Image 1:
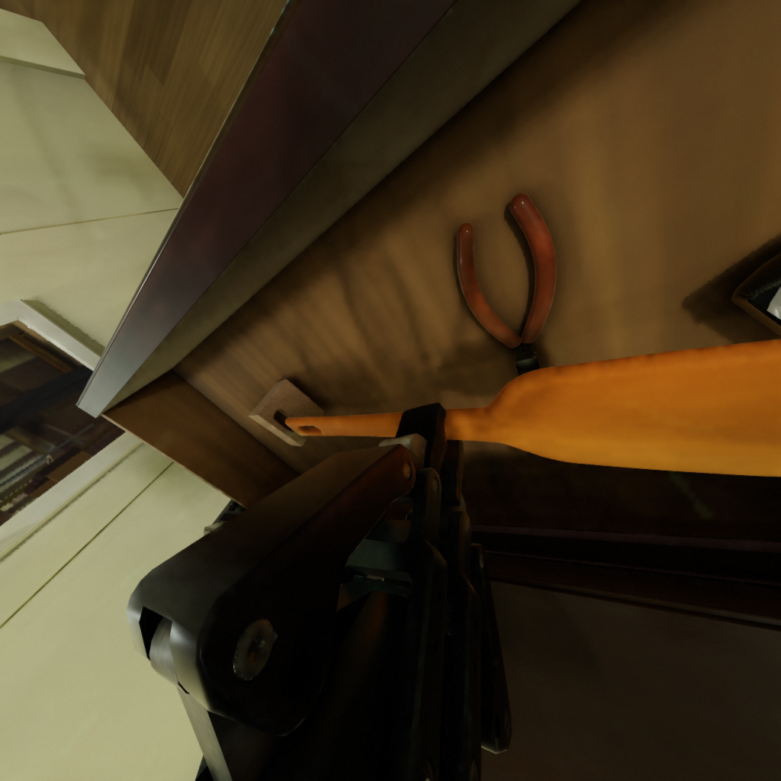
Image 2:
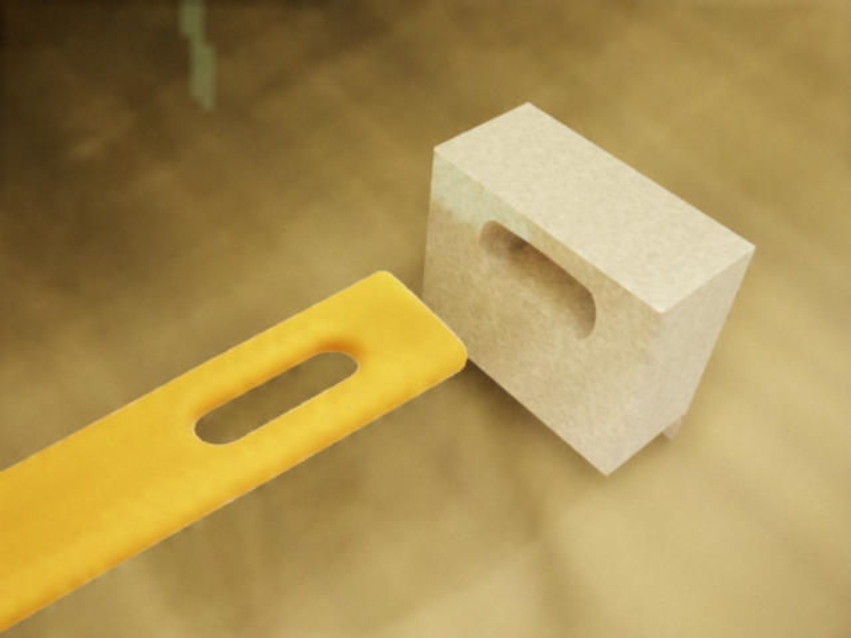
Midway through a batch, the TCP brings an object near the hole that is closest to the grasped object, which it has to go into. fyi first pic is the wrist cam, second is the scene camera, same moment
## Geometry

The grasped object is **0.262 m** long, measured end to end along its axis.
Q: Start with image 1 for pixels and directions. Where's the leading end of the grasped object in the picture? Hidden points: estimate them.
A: (294, 427)
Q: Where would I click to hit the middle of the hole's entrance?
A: (286, 420)
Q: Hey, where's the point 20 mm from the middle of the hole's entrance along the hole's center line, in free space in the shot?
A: (296, 420)
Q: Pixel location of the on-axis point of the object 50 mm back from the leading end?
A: (327, 427)
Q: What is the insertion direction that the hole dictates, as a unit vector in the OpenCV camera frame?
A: [-0.72, 0.11, 0.68]
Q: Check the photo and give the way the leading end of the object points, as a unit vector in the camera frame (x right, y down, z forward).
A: [-0.77, 0.09, 0.64]
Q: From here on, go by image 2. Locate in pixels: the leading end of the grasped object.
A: (427, 313)
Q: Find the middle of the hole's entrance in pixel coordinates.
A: (535, 277)
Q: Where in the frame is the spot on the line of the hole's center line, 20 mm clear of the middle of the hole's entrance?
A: (452, 328)
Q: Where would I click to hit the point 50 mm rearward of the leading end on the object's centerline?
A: (134, 470)
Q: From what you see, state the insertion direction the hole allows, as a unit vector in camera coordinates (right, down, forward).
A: [0.75, -0.45, 0.49]
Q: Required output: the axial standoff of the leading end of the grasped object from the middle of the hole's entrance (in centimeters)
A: 2.6 cm
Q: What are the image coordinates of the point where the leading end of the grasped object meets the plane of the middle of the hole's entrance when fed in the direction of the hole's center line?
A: (542, 245)
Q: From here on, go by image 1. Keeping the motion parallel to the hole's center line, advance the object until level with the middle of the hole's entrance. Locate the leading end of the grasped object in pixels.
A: (281, 427)
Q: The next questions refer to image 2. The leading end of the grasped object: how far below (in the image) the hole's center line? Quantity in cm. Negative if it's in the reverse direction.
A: -0.4
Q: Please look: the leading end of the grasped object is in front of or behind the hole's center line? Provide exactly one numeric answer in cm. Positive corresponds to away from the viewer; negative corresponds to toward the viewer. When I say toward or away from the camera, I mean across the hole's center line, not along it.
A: -0.7
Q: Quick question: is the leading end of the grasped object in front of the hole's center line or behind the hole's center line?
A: in front
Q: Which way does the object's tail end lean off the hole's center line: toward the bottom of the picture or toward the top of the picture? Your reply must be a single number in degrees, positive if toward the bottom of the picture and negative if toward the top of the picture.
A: -2
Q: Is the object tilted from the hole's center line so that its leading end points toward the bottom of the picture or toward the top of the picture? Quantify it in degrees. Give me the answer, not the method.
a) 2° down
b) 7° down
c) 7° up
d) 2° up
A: a
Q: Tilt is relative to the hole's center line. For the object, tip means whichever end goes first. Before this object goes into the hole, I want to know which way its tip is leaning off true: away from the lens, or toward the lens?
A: Toward the lens
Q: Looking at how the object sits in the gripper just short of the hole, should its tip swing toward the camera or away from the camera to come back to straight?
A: Its tip should swing 3° away from the camera.
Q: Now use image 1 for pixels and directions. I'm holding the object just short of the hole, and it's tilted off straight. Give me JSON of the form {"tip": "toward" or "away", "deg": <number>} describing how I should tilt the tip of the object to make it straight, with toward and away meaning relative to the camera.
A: {"tip": "away", "deg": 4}
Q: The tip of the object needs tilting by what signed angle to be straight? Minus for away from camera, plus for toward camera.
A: -4°
